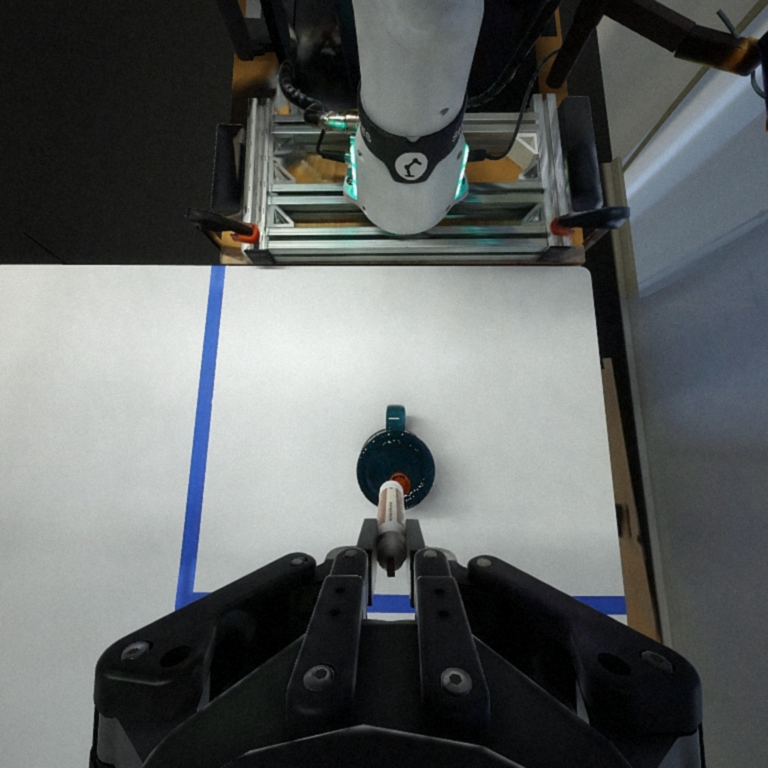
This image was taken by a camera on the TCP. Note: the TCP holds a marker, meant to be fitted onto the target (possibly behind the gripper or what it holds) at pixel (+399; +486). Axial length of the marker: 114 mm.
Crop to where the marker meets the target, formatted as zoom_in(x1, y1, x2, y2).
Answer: zoom_in(330, 440, 430, 540)
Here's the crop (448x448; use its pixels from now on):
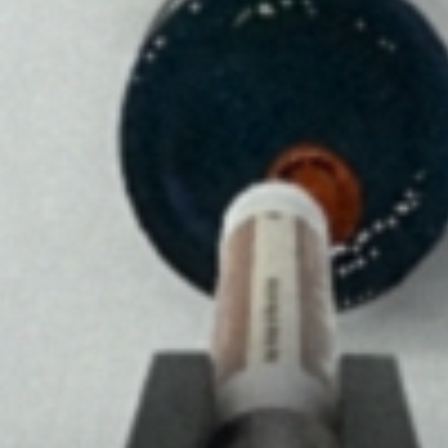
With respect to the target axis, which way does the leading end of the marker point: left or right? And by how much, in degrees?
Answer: Right, 1°
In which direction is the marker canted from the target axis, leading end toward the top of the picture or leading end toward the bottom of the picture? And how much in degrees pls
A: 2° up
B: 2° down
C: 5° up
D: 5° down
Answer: C
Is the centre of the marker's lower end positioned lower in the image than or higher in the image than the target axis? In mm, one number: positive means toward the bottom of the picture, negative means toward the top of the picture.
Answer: 2.3
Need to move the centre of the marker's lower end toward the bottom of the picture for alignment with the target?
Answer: No
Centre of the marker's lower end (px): [275, 234]
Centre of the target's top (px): [313, 209]
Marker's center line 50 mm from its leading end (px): [274, 341]
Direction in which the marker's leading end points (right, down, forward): [0.03, 0.07, 1.00]
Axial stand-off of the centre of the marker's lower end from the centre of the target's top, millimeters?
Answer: Hard to tell from nearly end-on: about 5 to 32 mm. A look from the side would settle it.
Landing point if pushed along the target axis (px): [273, 222]
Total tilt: 5°
